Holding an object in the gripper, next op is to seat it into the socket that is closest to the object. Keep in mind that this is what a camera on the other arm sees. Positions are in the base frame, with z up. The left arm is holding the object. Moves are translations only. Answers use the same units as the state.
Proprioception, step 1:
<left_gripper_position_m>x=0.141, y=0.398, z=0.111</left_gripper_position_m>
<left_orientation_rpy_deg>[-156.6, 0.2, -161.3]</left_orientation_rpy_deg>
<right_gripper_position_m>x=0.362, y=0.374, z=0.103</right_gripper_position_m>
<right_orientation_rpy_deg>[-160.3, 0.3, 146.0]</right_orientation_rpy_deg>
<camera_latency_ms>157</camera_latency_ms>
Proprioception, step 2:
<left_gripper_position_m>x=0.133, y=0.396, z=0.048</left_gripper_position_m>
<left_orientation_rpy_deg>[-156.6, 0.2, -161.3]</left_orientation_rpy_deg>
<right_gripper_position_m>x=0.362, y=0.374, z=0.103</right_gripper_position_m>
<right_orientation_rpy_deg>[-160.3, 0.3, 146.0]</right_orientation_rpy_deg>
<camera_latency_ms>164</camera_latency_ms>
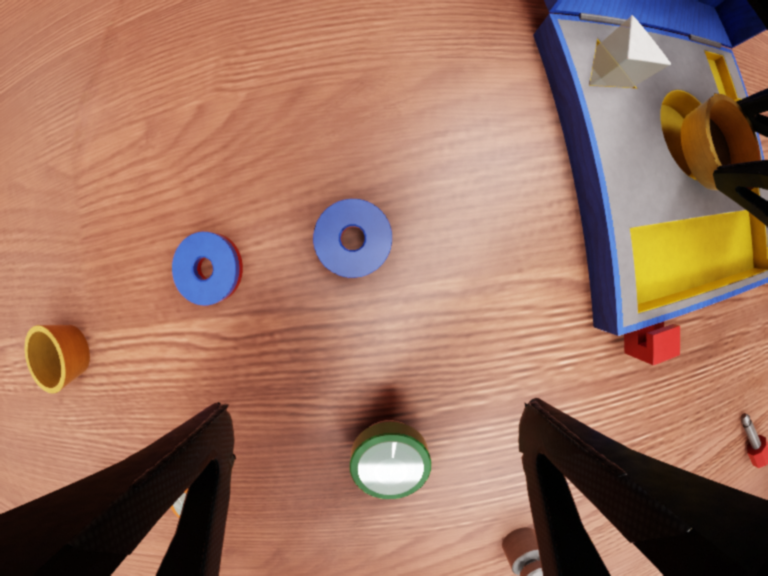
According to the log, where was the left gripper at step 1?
x=0.141, y=0.398, z=0.111
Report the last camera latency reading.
164 ms
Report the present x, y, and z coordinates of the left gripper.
x=0.133, y=0.396, z=0.048
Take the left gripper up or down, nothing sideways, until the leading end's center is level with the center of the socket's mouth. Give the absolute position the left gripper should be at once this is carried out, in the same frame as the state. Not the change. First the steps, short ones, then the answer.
Now at x=0.133, y=0.396, z=0.048
Move by x=0.000, y=0.000, z=-0.003
x: 0.133 + 0.000 = 0.133
y: 0.396 + 0.000 = 0.396
z: 0.048 - 0.003 = 0.045
Final answer: x=0.133, y=0.396, z=0.045
